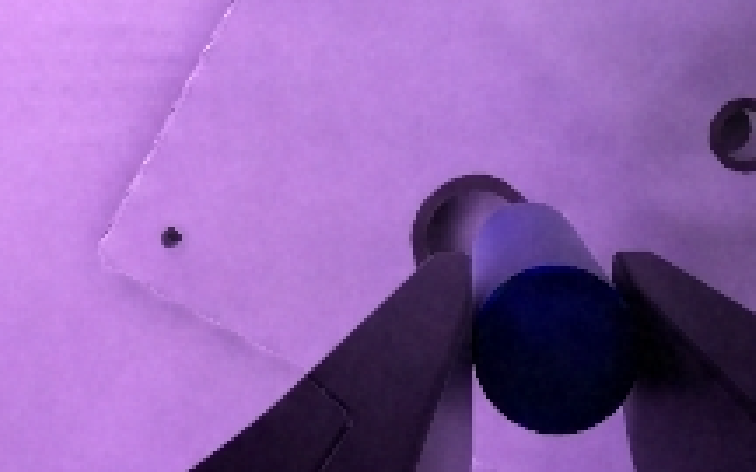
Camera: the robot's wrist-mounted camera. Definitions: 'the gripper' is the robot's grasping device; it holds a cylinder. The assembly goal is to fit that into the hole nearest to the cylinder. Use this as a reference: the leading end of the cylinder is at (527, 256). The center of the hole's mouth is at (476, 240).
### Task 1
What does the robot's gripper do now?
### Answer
Swing the cylinder's back end 4° to the right and 5° toward the bottom of the picture, pivoting on its leading end. Move the cylinder 6 mm to the left and 4 mm toward the bottom of the picture. Then push it straight in.
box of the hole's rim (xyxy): [425, 190, 526, 290]
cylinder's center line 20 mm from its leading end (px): (535, 284)
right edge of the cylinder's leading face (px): (582, 256)
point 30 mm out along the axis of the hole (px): (491, 293)
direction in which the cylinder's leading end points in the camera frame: [0.04, 0.05, 1.00]

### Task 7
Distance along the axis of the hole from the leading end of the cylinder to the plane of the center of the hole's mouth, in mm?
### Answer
Can't tell exactly when looking along the axis: about 19 to 37 mm. A look from the side would help.
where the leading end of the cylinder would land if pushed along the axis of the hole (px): (509, 219)
